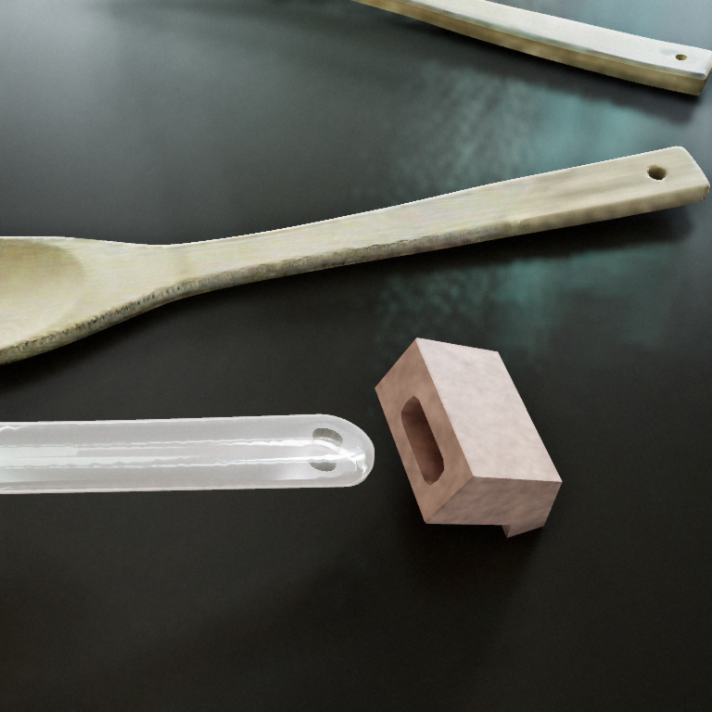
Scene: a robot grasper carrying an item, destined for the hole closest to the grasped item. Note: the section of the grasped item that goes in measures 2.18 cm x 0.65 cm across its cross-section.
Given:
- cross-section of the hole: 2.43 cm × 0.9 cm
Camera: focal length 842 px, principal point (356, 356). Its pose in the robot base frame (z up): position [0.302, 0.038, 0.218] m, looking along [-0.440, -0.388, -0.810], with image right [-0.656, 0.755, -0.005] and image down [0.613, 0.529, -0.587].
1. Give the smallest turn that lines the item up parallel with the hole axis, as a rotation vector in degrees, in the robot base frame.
[-4, -7, -1]

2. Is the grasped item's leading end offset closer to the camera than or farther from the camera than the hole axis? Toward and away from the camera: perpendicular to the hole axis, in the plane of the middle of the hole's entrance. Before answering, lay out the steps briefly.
Leading end at (369, 447), hole at (421, 439)
Gap along the axis ≈ 18.0 mm
Pushed straight in, it lands at (428, 452)
Its miss has a component of 7.4 px closer to the camera
Scale that way ≈ 2.5 px/mm
Offset = 7.4 / 2.5 = 3.0 mm
=> closer

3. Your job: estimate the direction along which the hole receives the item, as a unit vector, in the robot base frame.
[-0.71, 0.47, -0.53]

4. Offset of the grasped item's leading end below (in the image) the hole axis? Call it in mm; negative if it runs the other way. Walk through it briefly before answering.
Leading end at (369, 447), hole at (421, 439)
Gap along the axis ≈ 18.0 mm
Pushed straight in, it lands at (428, 452)
Its miss has a component of 11.9 px down in the image
Scale that way ≈ 3.97 px/mm
Offset = 11.9 / 3.97 = 3.0 mm
=> 3.0

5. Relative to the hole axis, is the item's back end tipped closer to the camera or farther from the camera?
farther

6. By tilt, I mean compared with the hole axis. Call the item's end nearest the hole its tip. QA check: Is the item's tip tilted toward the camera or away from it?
The tip is tilted 6° toward the camera.

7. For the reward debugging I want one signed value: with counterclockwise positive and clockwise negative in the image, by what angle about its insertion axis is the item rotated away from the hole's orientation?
17°

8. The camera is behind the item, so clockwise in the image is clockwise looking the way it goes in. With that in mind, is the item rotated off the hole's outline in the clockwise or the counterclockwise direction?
It's rotated off in the counterclockwise direction.

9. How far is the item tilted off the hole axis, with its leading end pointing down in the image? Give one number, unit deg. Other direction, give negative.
-6

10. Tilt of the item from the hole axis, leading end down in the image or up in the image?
up

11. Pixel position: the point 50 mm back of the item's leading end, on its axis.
(163, 456)

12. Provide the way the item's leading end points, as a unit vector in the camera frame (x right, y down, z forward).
[0.88, 0.01, 0.48]

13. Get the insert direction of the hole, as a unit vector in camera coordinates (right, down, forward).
[0.82, 0.12, 0.56]
